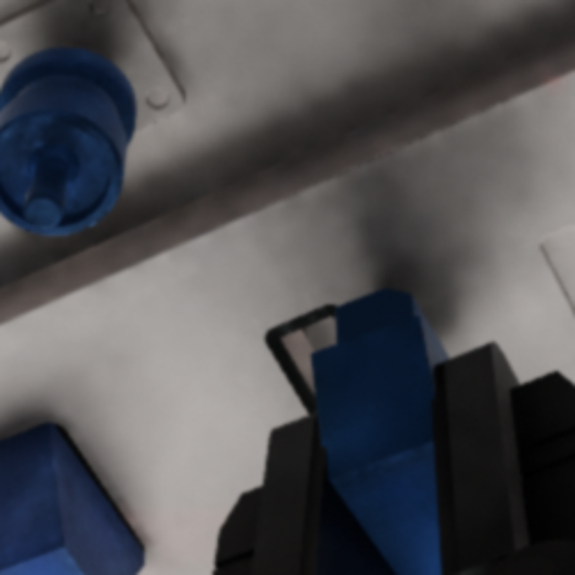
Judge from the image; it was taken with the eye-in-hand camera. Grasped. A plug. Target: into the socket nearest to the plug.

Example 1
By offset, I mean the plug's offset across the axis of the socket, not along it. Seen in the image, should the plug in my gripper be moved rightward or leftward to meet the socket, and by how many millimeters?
Leftward, 5 mm
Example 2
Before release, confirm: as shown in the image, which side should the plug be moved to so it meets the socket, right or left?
Left
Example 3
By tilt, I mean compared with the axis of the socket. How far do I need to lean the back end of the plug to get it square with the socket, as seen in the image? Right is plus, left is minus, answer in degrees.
-2°
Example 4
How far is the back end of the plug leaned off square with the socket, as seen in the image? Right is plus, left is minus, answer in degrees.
2°
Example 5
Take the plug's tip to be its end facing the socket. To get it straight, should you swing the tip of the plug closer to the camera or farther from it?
farther
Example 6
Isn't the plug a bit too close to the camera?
Yes
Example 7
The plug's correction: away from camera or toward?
Away from the camera.
